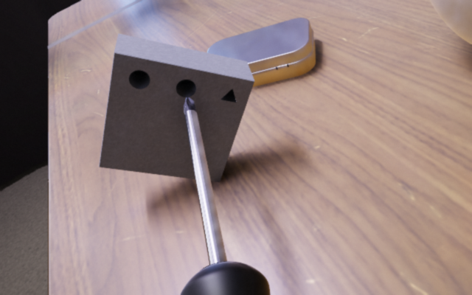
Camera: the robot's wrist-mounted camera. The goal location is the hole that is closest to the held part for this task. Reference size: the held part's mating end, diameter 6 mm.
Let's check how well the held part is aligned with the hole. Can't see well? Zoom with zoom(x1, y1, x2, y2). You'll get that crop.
zoom(120, 40, 220, 140)
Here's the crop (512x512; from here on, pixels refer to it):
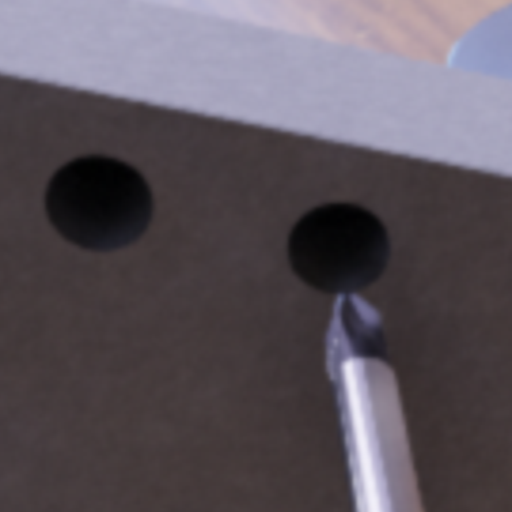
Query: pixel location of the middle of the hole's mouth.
(339, 249)
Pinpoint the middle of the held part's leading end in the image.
(347, 298)
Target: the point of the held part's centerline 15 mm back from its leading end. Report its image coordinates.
(363, 389)
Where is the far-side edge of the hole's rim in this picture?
(343, 294)
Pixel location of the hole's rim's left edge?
(287, 254)
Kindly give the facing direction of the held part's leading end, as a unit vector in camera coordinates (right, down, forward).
[-0.19, -0.66, 0.73]
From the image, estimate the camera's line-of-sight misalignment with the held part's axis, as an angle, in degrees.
35
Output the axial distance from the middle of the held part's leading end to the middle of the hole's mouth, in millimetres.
18.2
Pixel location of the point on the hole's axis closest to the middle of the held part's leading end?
(348, 334)
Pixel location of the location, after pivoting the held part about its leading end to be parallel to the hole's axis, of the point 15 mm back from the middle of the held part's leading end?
(356, 377)
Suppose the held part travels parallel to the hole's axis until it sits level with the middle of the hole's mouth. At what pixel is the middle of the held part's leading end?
(338, 214)
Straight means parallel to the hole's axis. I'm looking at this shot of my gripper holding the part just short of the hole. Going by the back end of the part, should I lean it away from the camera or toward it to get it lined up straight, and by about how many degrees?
Toward the camera, 6°
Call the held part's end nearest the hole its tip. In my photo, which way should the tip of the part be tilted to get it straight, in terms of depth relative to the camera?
Away from the camera
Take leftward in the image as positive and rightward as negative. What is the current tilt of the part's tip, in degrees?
2°
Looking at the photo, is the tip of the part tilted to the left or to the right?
To the left.
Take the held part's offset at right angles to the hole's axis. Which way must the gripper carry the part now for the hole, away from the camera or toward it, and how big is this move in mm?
Away from the camera, 4.1 mm.
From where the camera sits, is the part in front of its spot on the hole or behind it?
in front
